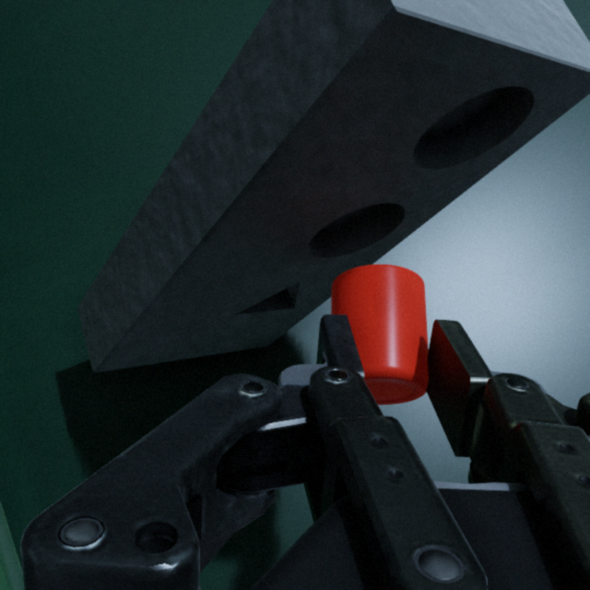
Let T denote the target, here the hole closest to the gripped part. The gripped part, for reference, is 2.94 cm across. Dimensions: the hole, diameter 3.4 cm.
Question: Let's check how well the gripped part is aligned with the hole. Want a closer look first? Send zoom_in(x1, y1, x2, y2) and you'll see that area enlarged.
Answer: zoom_in(150, 150, 490, 490)
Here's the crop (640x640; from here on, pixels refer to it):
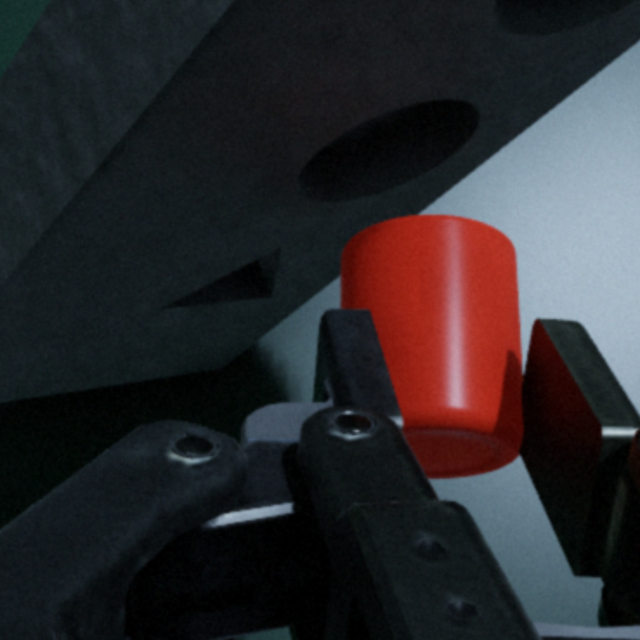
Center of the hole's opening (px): (388, 153)
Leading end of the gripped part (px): (427, 255)
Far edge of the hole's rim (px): (401, 184)
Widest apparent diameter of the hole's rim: 197 px
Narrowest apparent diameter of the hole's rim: 72 px
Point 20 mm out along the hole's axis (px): (431, 255)

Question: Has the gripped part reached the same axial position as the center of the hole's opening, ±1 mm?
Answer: No
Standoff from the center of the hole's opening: 19.7 mm
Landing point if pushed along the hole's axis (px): (385, 156)
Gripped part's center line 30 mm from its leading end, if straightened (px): (497, 419)
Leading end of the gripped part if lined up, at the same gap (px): (430, 253)

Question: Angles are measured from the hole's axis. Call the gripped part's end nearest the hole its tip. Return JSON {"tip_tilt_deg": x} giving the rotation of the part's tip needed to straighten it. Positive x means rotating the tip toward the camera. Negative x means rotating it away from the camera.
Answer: {"tip_tilt_deg": 13.2}

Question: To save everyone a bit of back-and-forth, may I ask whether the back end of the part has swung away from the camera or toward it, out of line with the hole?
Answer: Toward
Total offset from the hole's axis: 0.8 mm
